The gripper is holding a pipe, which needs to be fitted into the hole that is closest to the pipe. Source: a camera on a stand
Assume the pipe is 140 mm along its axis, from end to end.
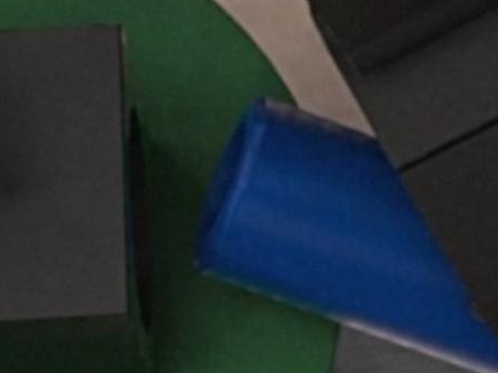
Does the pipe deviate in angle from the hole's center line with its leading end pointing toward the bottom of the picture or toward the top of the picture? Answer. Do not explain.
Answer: up
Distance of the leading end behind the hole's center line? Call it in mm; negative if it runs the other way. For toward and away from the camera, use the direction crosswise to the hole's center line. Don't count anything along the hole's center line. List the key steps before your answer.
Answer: Leading end at [223, 180], hole at [139, 219]
Gap along the axis ≈ 11.0 mm
Pushed straight in, it lands at [136, 186]
Its miss has a component of 0.9 px toward the viewer
Scale that way ≈ 0.71 px/mm
Offset = 0.9 / 0.71 = 1.3 mm
Answer: -1.3
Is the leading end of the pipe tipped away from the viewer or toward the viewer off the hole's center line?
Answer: toward
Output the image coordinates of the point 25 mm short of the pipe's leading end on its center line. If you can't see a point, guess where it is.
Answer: [405, 247]
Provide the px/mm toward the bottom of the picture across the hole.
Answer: 7.9
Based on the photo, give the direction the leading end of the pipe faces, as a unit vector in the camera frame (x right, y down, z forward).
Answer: [-0.93, -0.35, -0.13]
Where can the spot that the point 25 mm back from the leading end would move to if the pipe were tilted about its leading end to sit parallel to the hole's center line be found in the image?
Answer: [420, 167]
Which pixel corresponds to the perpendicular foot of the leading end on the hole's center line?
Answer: [226, 214]
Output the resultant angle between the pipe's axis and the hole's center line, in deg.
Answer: 26°
